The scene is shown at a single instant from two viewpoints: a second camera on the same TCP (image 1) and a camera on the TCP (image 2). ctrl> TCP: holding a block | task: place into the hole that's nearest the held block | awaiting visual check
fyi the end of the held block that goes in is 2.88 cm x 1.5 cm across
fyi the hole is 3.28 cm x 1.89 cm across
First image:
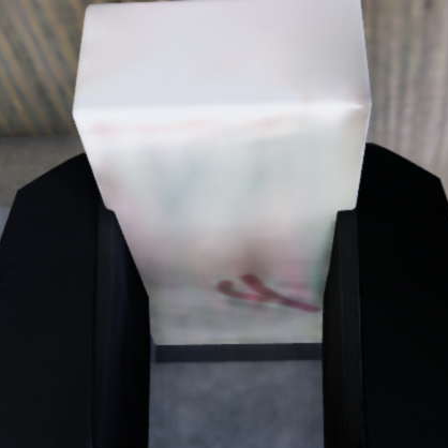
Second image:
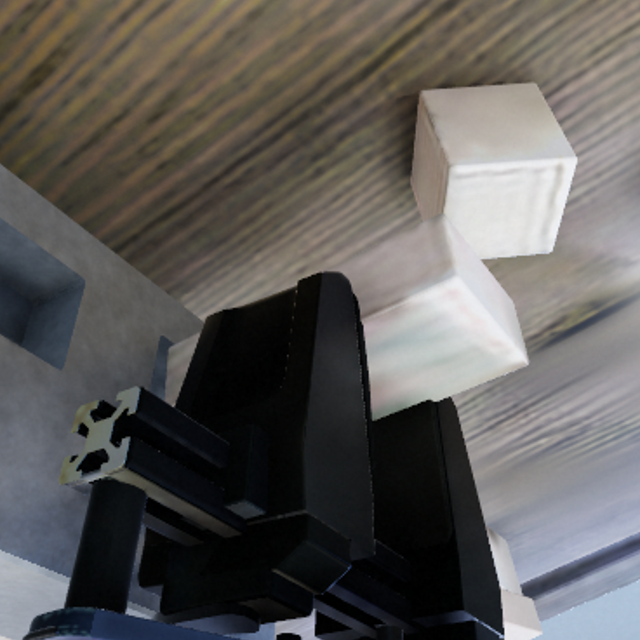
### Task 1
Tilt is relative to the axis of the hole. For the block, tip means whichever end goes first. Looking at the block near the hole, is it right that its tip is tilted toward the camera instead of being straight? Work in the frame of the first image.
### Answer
Yes

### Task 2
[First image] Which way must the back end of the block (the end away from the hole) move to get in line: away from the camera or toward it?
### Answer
Toward it
